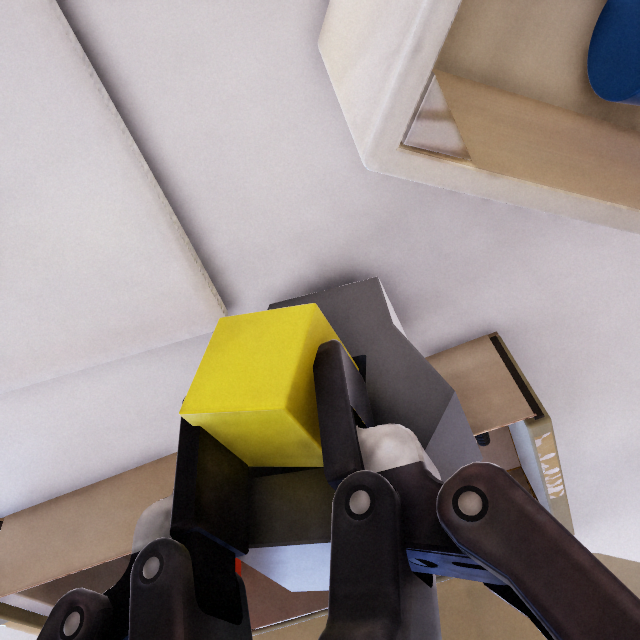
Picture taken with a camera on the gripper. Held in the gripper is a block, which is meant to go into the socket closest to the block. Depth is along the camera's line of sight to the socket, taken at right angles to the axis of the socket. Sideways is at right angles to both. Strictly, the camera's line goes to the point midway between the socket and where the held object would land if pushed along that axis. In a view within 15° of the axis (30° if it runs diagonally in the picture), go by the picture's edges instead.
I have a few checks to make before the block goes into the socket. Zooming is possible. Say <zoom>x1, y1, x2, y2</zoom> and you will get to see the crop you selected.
<zoom>180, 290, 440, 550</zoom>
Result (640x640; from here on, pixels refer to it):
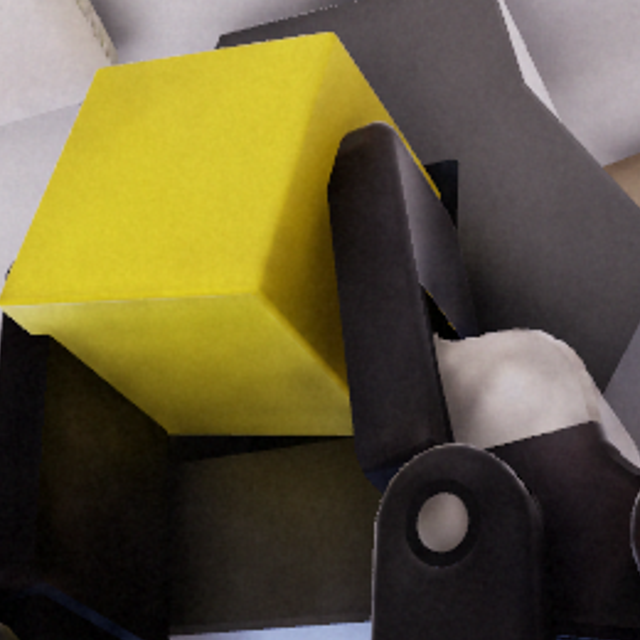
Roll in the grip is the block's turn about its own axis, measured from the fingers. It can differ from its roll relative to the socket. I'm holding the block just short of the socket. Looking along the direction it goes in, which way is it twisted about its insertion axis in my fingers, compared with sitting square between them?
Clockwise
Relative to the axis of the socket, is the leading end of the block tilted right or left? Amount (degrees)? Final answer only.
right, 1 deg
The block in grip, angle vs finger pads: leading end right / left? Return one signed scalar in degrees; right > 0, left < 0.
0
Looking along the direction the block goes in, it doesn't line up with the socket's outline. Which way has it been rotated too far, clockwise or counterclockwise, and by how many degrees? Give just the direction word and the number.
clockwise 9
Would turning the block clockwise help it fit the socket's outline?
No.
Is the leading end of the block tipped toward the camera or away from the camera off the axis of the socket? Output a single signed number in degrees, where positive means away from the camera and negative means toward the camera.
-1
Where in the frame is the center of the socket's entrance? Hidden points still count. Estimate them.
(317, 305)
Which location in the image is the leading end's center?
(299, 313)
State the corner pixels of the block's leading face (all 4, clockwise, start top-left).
(225, 207), (442, 193), (391, 444), (151, 436)
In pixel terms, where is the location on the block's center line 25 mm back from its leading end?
(189, 187)
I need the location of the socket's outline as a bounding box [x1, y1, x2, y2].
[166, 158, 458, 464]
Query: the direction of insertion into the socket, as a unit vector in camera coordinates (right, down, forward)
[0.40, 0.62, 0.67]
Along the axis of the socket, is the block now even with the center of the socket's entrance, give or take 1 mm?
yes
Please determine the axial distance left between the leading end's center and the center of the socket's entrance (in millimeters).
1 mm
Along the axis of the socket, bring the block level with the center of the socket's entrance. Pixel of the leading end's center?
(303, 317)
